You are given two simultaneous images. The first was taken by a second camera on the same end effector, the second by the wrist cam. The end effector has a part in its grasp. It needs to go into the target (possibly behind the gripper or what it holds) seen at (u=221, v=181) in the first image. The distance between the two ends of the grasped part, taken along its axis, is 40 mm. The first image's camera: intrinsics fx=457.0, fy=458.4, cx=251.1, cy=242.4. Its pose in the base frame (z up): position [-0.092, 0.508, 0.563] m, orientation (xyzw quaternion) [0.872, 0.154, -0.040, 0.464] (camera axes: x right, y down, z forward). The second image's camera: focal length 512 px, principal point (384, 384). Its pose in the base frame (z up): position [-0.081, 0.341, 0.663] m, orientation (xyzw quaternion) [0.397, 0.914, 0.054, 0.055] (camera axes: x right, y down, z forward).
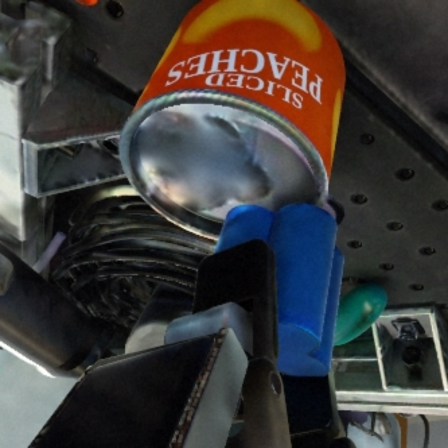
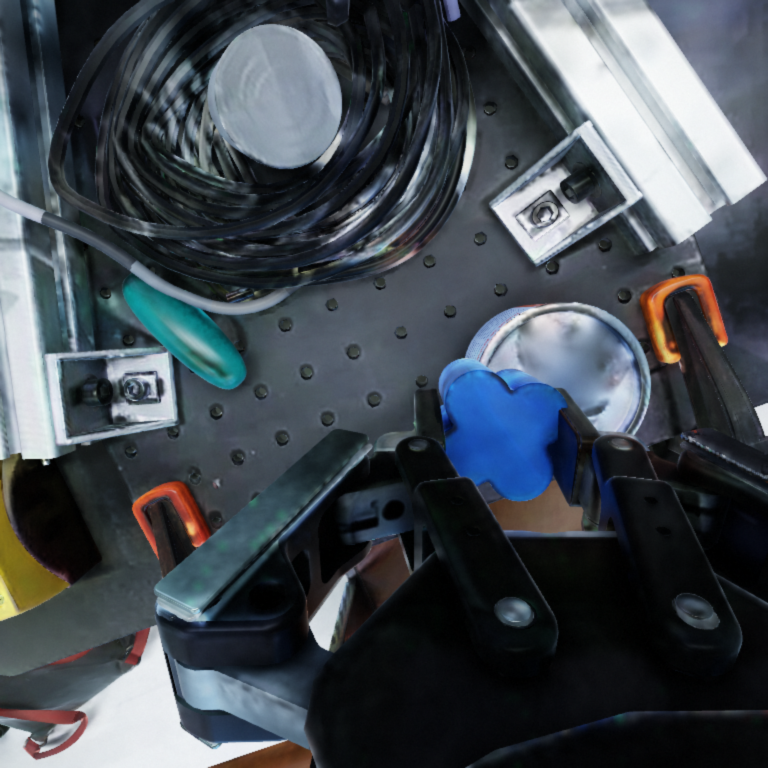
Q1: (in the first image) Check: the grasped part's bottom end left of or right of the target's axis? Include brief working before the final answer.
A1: Leading end at (285, 240), target at (221, 181)
Gap along the axis ≈ 1.8 mm
Pushed straight in, it lands at (286, 235)
Its miss has a component of 76.8 px right
Scale that way ≈ 3.11 px/mm
Offset = 76.8 / 3.11 = 24.7 mm
Answer: right

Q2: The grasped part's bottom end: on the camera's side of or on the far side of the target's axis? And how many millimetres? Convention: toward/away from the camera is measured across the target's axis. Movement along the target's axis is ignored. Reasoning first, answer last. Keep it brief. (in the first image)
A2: The first image: leading end at (285, 240), target at (221, 181)
The second image: leading end at (481, 411), target at (561, 389)
Let g be the gap along the axis, d the offset away from the first image's camera, and s the offset to the right in the first image
s ≈ 24.7 mm
In the first image it looks 11.0 mm out along the axis: 0.76 g + 0.65 d - 0.08 s = 11.0
In the second image it looks -20.3 mm out along the axis: 0.31 g - 0.94 d - 0.17 s = -20.3
Solving: g = 1.9 mm, d = 17.8 mm
Answer: 17.8 mm to the far side

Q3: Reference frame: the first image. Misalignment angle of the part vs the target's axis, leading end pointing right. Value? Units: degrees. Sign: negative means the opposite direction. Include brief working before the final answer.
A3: Leading end at (285, 240)
10 mm back along its center line: (280, 264)
If it were straight, that would be at (280, 264)
The difference has a component of 0.2 px left
At about 3.09 px/mm, that's 0.2 / 3.09 = 0.1 mm
Its tail end leans asin(0.1 / 10) = 1° that way, so its leading end points right
Answer: 1

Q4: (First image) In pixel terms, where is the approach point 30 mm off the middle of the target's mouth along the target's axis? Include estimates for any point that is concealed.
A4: (193, 262)

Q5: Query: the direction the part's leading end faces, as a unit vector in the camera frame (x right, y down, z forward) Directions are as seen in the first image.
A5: [0.22, -0.79, 0.57]

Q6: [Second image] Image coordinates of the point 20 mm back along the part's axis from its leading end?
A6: (490, 422)

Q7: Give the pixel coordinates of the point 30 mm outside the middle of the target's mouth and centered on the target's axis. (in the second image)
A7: (588, 404)

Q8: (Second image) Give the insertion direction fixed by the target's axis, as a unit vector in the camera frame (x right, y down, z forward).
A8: [0.06, -0.14, 0.99]

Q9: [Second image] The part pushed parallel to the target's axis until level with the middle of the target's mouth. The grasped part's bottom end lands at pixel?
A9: (481, 410)

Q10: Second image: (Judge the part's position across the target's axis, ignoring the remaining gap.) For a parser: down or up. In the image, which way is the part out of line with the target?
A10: down

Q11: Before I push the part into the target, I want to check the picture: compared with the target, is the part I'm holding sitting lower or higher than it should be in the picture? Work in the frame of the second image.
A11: lower
